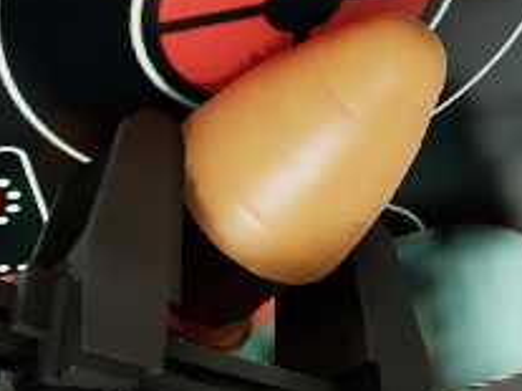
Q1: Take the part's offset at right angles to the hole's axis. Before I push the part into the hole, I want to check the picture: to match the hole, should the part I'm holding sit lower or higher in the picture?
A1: lower
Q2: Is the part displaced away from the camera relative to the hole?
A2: No
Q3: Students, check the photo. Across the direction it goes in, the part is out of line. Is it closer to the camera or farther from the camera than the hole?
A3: Closer
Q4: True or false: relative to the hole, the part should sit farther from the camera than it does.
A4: True
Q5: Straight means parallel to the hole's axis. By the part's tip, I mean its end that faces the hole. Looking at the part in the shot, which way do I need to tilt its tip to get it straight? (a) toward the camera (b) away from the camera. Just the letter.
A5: a
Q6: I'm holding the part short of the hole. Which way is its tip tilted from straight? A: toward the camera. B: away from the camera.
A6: B
